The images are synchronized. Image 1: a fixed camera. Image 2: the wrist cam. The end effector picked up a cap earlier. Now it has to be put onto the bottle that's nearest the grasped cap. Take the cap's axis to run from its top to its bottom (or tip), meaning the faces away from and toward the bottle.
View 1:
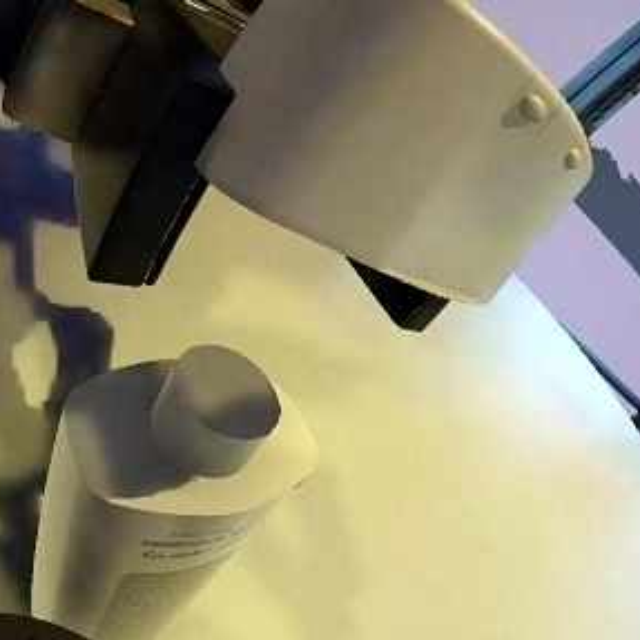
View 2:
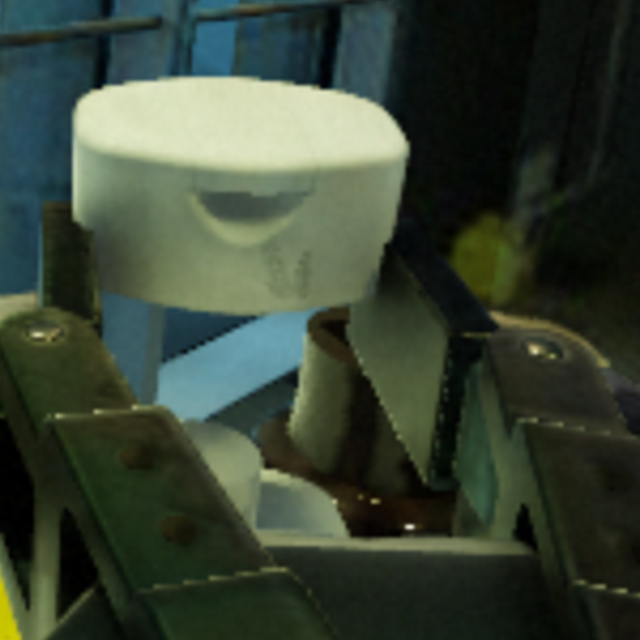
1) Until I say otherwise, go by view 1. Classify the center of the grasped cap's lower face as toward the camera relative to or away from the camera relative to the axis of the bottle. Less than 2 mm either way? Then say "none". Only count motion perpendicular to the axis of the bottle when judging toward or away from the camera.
none

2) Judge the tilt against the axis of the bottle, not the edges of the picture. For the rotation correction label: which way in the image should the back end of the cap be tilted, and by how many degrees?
Right, 6°

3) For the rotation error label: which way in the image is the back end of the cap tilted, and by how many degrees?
Left, 6°

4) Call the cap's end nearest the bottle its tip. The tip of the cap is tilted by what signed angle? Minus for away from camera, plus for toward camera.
+9°

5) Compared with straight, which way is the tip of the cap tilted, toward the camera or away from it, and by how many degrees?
Toward the camera, 9°
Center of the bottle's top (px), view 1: [229, 389]
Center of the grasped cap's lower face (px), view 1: [358, 224]
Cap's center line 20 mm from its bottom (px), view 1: [460, 85]
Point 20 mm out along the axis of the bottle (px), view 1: [299, 292]
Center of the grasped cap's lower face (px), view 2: [223, 256]
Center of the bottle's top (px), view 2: [203, 449]
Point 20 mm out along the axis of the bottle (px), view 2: [215, 331]
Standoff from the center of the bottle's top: 32.0 mm
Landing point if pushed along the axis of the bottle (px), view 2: [203, 447]
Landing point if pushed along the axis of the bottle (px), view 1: [230, 392]

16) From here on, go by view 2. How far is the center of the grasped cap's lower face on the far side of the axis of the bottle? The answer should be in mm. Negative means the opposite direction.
+0.5
